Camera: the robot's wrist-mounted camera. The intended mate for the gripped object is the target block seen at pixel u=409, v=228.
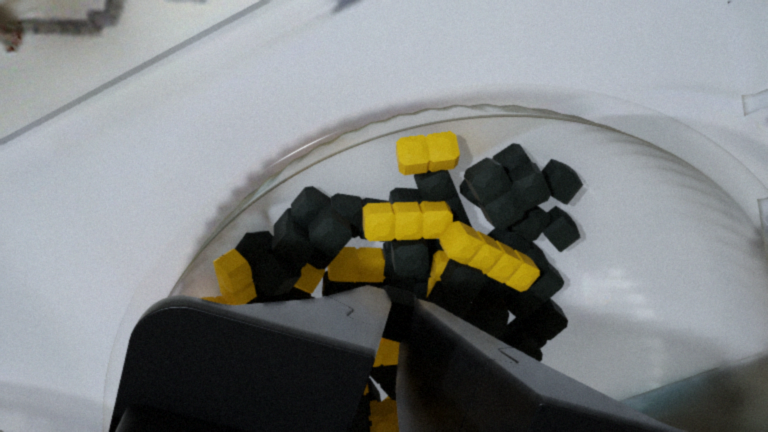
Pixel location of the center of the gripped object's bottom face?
x=393, y=306
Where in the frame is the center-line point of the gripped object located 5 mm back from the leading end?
x=393, y=317
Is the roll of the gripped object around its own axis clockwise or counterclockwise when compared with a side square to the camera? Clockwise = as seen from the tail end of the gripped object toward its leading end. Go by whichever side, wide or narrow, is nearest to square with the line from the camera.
clockwise
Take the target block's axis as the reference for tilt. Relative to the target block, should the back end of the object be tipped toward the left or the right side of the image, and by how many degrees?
Toward the right side, 6 degrees
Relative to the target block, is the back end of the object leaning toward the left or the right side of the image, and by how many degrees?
Toward the left side, 6 degrees
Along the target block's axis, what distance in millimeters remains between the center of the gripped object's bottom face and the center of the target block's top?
35 mm
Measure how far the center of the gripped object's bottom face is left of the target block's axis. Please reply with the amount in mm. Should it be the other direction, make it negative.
+8
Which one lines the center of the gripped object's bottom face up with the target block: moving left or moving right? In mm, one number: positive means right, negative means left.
+8
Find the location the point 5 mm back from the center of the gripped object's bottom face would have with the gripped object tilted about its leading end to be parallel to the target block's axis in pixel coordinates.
x=397, y=319
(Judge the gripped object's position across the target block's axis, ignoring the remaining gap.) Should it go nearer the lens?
No
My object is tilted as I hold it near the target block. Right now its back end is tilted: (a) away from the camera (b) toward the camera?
b
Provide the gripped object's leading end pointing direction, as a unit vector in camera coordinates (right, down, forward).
[0.02, -0.37, 0.93]
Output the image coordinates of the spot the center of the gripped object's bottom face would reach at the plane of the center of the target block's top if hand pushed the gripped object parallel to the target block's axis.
x=376, y=228
